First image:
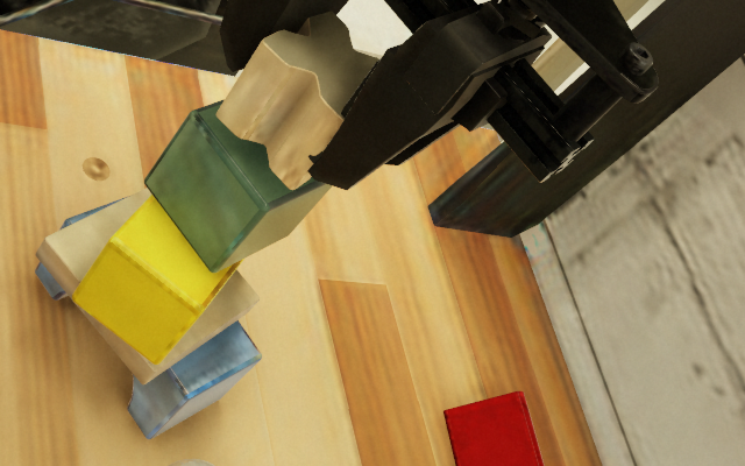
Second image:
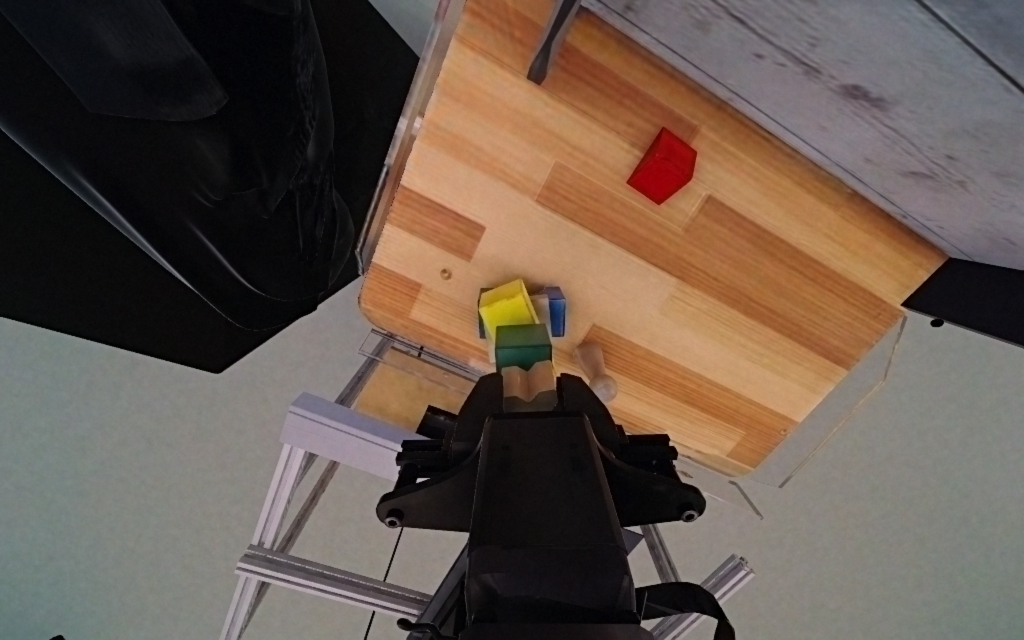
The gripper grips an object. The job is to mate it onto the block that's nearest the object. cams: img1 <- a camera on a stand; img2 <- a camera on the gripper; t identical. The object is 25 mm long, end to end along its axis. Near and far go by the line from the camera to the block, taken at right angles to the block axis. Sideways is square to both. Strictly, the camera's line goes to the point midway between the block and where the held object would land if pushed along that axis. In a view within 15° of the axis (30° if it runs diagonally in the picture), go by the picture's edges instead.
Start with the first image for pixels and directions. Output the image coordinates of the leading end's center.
(284, 132)
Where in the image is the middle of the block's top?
(270, 141)
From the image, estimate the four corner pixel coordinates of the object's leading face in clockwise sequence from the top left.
(213, 114), (277, 76), (351, 149), (292, 193)
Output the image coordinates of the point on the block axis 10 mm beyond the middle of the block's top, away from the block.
(290, 116)
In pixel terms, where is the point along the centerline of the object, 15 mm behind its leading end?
(314, 90)
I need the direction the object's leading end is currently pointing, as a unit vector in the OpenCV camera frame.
[-0.49, 0.55, 0.68]
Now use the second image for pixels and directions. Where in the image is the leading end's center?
(530, 384)
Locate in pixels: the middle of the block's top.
(524, 371)
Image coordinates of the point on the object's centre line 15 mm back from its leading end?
(531, 402)
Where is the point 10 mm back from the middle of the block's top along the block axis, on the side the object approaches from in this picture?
(525, 381)
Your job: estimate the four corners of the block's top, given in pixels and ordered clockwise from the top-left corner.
(494, 348), (552, 345), (552, 393), (497, 396)
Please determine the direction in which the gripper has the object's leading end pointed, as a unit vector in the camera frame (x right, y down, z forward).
[0.01, -0.40, 0.92]
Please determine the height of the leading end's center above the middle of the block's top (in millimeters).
8.1
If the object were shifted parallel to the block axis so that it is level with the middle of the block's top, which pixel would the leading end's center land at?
(529, 376)
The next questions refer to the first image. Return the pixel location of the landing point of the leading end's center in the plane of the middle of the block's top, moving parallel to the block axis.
(268, 153)
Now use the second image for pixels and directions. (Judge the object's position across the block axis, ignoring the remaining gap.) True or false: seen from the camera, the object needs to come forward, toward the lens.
True
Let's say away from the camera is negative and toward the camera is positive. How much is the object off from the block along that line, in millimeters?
-3.1 mm
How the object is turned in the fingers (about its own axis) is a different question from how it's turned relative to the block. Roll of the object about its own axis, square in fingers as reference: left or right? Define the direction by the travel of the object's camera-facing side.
left
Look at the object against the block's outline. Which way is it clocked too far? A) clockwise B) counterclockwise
B
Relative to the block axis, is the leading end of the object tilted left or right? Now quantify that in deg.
1.9° right
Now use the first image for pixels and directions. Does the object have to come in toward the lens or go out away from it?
out
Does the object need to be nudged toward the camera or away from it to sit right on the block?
Away from it
